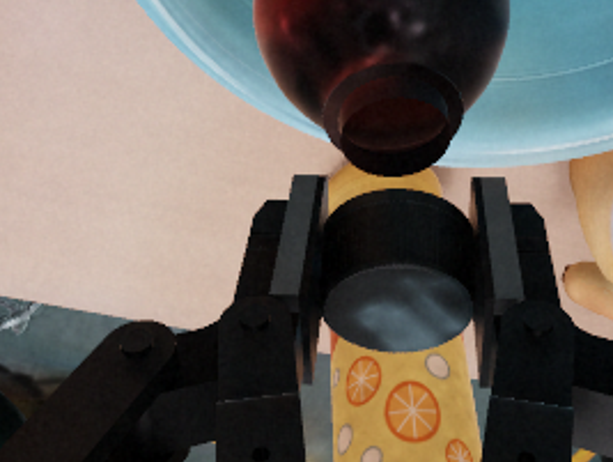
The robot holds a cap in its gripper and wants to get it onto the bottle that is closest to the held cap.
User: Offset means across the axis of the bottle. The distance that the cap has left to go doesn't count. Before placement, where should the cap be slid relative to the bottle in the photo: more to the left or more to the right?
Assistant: It should be slid more to the right.
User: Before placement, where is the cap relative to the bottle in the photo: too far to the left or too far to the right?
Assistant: It's too far to the left.
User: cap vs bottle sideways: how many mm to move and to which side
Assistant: 2.0 mm, right
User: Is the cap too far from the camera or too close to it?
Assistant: Too far from the camera, by 1.5 mm.
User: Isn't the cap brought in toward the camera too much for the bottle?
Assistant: No
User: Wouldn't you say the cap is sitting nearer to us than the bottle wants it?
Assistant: No
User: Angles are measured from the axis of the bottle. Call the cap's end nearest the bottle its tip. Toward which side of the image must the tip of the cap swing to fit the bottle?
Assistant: Left
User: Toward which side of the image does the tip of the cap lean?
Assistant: Right
